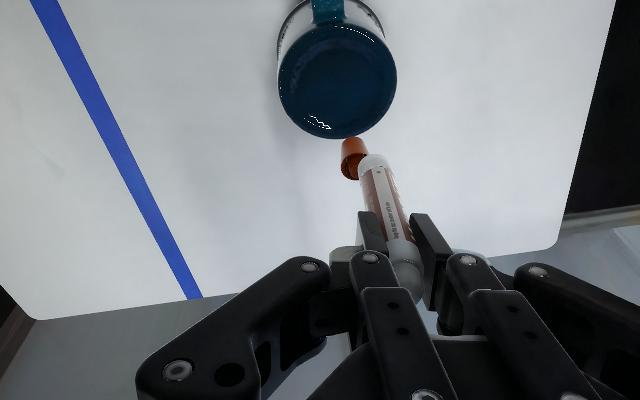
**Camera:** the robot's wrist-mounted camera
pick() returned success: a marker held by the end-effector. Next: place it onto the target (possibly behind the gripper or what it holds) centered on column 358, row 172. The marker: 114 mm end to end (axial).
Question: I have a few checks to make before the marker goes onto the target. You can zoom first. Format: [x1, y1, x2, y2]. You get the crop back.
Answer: [310, 130, 410, 230]
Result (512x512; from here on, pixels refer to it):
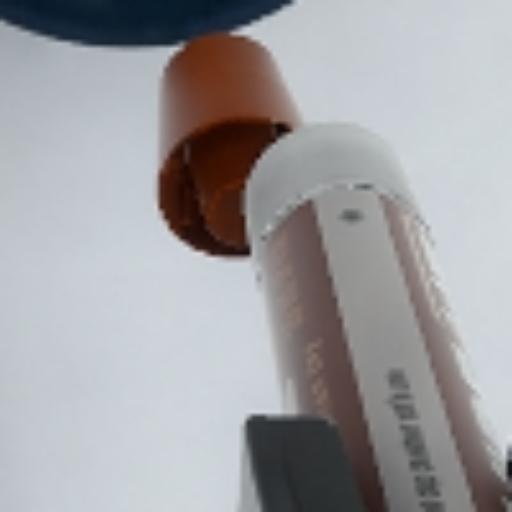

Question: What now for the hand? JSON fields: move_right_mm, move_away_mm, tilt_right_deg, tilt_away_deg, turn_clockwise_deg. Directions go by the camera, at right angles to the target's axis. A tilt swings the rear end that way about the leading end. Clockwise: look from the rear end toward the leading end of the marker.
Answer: {"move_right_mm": -8.8, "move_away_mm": 1.5, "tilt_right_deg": 0, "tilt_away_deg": 8, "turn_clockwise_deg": 0}
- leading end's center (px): (327, 198)
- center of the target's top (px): (246, 217)
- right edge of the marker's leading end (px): (410, 179)
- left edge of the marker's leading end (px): (245, 217)
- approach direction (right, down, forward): [-0.04, -0.59, 0.80]
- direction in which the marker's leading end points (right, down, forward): [0.01, -0.48, 0.88]
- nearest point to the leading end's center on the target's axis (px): (249, 229)
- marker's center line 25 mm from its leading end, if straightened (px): (363, 335)
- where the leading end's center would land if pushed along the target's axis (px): (324, 186)
